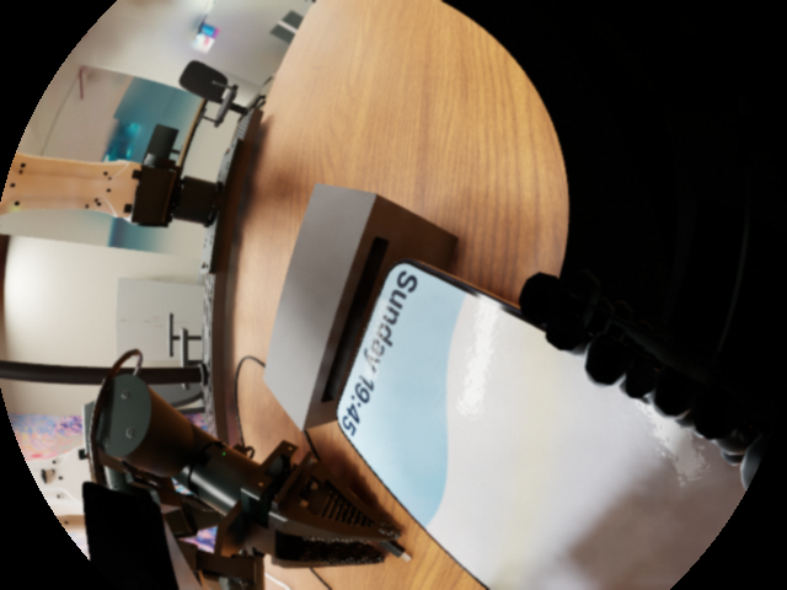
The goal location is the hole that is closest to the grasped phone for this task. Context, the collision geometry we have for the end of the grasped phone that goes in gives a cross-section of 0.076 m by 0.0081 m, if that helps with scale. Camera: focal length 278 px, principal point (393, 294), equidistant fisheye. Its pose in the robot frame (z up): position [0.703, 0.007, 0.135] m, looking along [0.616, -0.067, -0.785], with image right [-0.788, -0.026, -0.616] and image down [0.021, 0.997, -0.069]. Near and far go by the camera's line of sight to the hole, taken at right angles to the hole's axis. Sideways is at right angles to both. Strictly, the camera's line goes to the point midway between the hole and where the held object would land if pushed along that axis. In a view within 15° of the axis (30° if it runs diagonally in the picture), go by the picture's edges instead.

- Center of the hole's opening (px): (351, 328)
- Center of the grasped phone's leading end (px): (365, 345)
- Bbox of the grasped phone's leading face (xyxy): [333, 263, 403, 410]
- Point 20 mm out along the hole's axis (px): (385, 353)
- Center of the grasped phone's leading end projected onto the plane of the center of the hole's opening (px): (350, 333)
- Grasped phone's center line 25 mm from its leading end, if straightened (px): (413, 379)
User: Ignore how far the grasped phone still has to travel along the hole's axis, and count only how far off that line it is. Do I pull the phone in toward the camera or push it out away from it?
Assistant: Pull it in toward the camera, 1.3 mm.
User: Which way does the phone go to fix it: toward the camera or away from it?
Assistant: Toward the camera, 1.3 mm.
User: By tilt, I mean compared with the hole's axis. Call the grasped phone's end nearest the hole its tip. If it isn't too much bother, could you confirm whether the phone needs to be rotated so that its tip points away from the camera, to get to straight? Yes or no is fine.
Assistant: No
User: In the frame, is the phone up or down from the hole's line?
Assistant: It's down from the line in the frame.
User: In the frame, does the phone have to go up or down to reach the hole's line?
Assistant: It has to go up in the frame.
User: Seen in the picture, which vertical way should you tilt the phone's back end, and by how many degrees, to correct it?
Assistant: Up, 5°
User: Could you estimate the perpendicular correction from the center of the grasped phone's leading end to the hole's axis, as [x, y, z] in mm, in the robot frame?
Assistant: [-1.0, -2.2, 0.3]
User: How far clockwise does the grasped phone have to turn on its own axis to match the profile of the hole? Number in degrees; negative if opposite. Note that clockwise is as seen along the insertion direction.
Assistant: -1
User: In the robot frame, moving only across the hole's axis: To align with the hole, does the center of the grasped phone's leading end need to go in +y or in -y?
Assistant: -y
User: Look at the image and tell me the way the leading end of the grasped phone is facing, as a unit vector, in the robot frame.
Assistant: [0.90, -0.41, -0.17]
